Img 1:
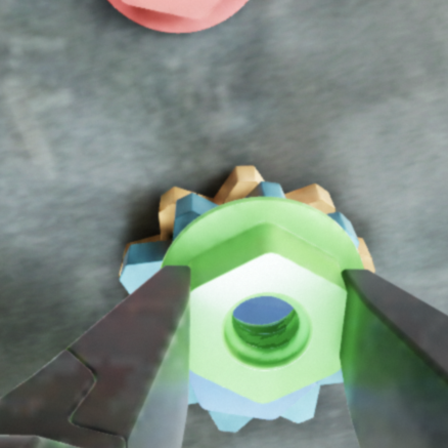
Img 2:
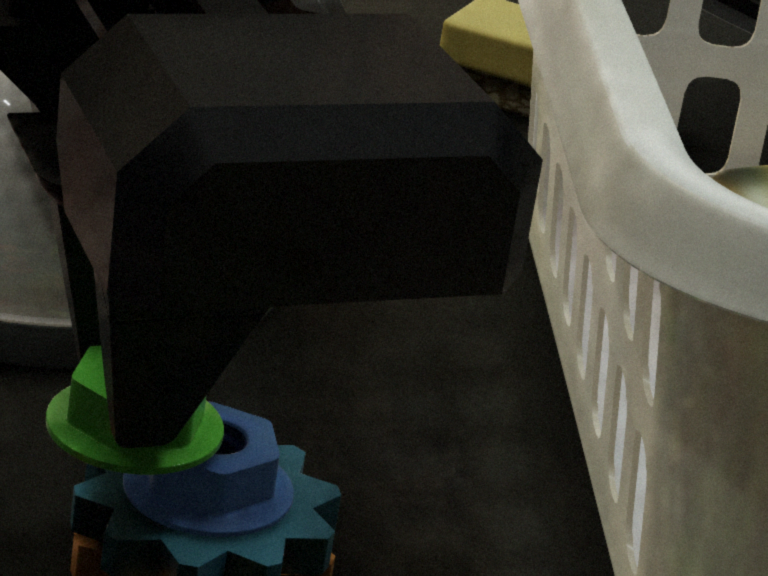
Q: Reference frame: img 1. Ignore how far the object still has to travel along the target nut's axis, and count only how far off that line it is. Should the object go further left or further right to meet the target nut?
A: left
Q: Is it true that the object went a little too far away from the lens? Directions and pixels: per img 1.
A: No
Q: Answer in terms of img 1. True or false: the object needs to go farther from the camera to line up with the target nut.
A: True
